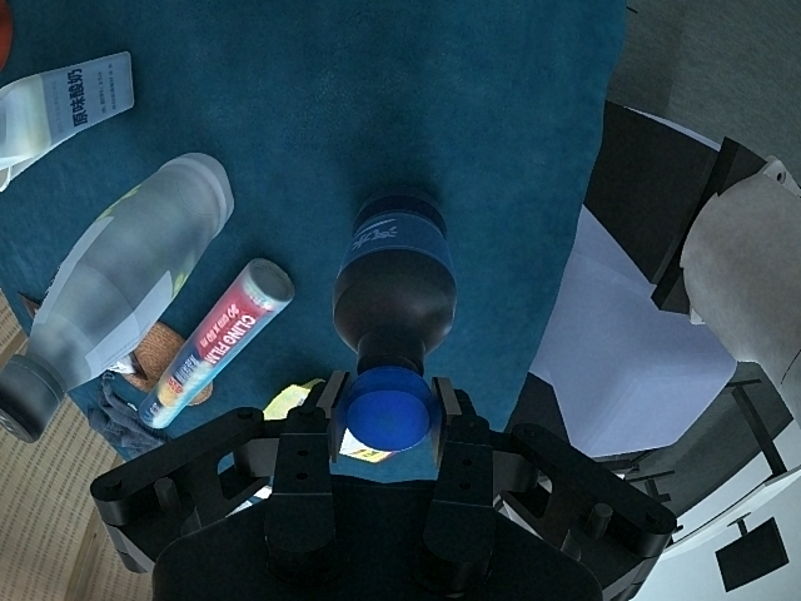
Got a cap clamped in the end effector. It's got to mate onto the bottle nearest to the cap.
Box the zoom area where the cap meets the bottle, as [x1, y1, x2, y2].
[330, 340, 460, 470]
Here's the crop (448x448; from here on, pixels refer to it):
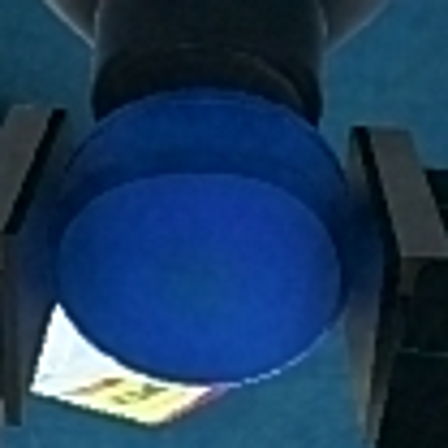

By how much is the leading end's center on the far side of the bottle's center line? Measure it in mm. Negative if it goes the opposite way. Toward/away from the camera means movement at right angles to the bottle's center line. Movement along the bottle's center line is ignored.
6.8

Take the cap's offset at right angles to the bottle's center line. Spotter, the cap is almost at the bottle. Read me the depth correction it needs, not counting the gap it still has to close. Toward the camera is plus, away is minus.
+6.8 mm

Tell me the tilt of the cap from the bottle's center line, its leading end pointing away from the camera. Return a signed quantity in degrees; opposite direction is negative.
21.6

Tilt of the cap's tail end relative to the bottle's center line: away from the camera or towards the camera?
towards
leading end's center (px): (204, 209)
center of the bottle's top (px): (206, 121)
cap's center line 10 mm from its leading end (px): (202, 256)
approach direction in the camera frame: [0.01, -0.62, 0.78]
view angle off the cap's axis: 32.1°
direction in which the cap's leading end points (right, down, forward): [0.00, -0.29, 0.96]
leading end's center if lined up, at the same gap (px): (204, 173)
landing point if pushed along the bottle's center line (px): (206, 157)
